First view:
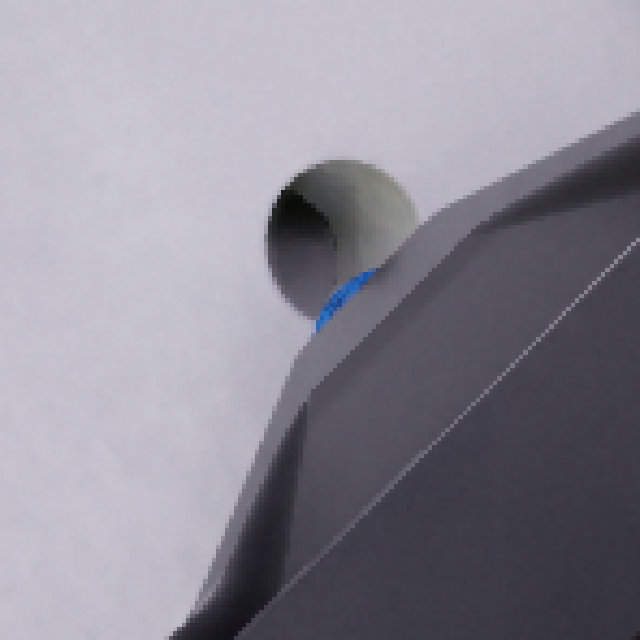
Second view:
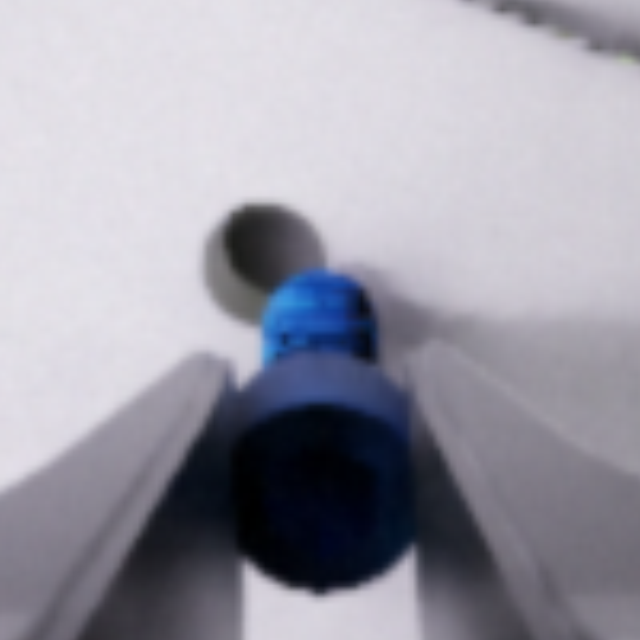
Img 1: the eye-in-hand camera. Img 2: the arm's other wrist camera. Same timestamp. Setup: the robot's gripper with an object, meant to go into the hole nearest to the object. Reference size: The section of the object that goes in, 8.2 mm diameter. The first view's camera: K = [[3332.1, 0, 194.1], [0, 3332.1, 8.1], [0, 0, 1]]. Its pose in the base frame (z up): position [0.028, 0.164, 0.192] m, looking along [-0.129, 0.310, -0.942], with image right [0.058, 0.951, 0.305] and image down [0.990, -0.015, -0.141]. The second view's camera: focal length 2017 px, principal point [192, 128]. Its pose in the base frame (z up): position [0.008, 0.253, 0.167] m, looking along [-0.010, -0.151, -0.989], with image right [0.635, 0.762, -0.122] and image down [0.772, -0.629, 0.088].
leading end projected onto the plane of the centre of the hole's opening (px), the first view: [369, 342]
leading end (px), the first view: [382, 341]
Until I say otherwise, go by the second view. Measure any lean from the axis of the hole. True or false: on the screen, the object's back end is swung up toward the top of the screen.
False
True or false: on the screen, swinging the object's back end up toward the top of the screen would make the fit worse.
False
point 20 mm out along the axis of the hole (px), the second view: [238, 314]
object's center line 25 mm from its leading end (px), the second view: [319, 474]
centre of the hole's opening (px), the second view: [265, 265]
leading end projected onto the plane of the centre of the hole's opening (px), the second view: [321, 315]
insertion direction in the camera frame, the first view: [-0.30, 0.14, 0.94]
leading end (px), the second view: [320, 319]
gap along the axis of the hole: 1.9 mm
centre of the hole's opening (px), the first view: [347, 243]
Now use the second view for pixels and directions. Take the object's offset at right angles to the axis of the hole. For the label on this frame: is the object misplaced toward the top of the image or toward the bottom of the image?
Bottom
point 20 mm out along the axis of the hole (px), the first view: [488, 213]
